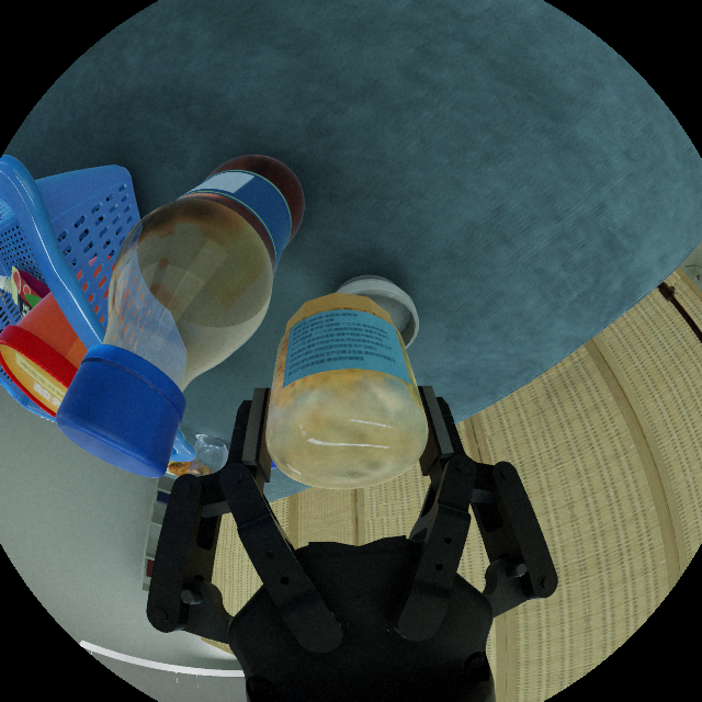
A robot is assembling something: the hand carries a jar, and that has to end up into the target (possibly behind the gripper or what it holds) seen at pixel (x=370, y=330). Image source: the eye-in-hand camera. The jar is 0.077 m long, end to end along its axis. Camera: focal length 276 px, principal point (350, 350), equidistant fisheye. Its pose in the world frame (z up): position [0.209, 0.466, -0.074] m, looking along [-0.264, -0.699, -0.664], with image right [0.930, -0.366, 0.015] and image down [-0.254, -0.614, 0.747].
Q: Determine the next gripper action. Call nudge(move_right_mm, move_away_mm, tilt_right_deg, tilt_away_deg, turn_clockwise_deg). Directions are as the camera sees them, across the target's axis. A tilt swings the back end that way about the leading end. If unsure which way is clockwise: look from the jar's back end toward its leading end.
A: nudge(19.3, 25.1, -4, 5, 0)

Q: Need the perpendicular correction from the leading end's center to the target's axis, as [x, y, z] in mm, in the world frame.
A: [10.1, -30.0, 0.0]

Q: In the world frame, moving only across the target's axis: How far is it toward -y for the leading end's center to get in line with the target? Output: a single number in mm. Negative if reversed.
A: +30.0

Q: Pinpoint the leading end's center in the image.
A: (340, 340)

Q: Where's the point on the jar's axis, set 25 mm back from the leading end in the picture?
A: (342, 373)

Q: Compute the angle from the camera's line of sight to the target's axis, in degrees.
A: 44

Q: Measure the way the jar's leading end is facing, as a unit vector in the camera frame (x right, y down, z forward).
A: [-0.07, -0.68, 0.73]

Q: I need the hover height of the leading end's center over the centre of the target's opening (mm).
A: 32.2

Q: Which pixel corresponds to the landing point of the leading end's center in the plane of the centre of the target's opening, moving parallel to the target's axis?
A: (340, 304)
